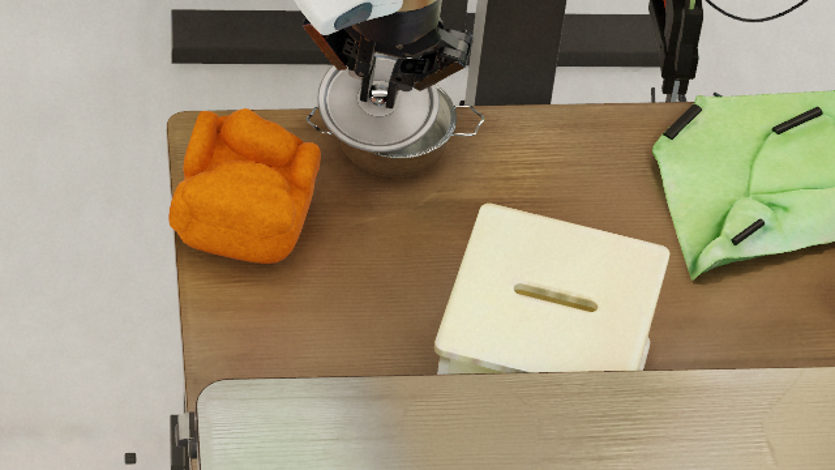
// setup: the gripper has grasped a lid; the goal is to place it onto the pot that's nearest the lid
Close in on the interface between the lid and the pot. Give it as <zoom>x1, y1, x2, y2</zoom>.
<zoom>260, 0, 540, 280</zoom>
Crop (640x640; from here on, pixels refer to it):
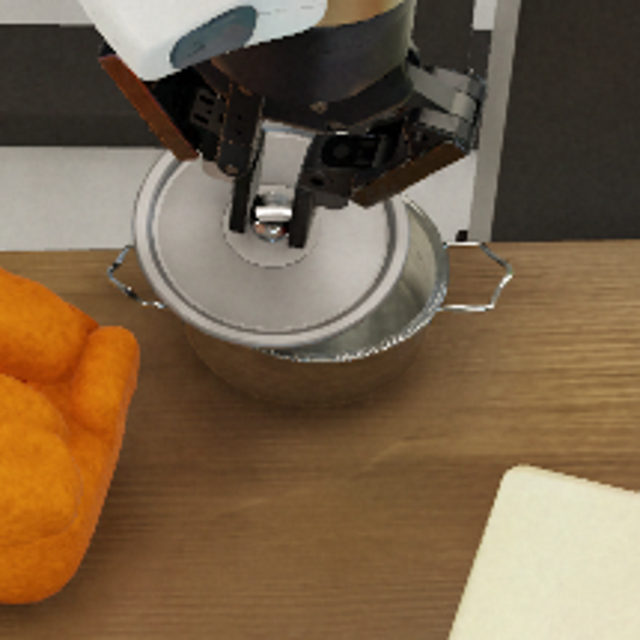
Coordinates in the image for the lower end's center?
(267, 237)
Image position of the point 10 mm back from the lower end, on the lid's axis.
(268, 222)
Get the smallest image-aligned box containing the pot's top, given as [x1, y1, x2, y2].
[173, 162, 450, 361]
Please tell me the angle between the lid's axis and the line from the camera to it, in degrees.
33 degrees
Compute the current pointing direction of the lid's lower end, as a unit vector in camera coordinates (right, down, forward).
[-0.05, 0.50, 0.87]
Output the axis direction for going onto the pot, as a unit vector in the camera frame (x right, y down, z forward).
[-0.08, 0.67, 0.73]
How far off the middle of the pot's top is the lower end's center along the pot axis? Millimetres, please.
16.2 mm
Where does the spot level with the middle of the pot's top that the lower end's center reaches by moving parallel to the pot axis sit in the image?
(264, 270)
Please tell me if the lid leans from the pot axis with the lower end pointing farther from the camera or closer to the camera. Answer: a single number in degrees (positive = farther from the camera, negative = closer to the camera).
13
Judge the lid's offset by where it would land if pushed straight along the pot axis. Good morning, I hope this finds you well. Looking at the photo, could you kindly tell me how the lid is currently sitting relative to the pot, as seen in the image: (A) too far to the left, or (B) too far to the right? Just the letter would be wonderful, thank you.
A
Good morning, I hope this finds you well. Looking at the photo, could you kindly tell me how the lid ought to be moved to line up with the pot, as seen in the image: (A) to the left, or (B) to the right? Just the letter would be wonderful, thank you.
B
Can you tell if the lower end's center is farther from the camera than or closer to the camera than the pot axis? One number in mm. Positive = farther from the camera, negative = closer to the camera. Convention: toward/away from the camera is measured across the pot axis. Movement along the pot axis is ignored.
-7.7
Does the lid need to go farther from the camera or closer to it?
Farther from the camera, by 7.7 mm.
